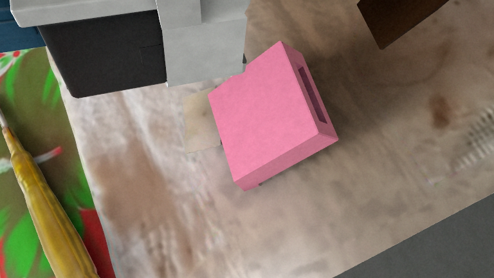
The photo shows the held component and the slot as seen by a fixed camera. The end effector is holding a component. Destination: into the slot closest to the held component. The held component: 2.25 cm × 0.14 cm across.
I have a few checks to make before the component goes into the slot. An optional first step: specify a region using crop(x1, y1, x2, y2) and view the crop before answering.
crop(210, 0, 460, 250)
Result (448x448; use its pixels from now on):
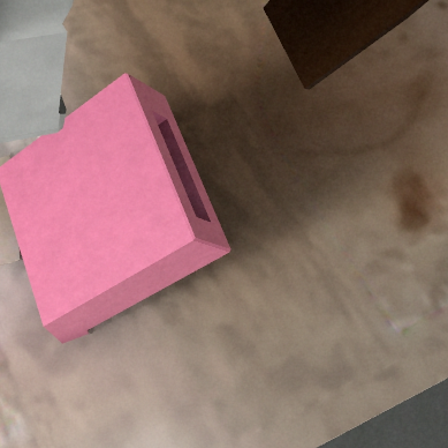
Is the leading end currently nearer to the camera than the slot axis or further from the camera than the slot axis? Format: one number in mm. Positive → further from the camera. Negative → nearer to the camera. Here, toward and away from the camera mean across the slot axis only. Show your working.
Leading end at (285, 47), slot at (180, 165)
Gap along the axis ≈ 33.3 mm
Pushed straight in, it lands at (142, 144)
Its miss has a component of 20.9 px nearer to the camera
Scale that way ≈ 1.58 px/mm
Offset = 20.9 / 1.58 = 13.2 mm
Answer: -13.2
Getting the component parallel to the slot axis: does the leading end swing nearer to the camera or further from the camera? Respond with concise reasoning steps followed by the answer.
If it were straight, the component would be seen about 82° from end-on
It's seen about 67° from end-on
Its back end leans 82 - 67 = 15° nearer to the camera, so its leading end points further from the camera
Answer: Nearer
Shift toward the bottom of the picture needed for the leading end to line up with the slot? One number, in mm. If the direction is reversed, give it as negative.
8.1
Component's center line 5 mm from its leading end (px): (305, 28)
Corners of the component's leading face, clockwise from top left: (262, 7), (267, 8), (309, 90), (304, 89)
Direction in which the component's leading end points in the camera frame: [-0.52, 0.48, 0.71]
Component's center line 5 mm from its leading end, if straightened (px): (310, 31)
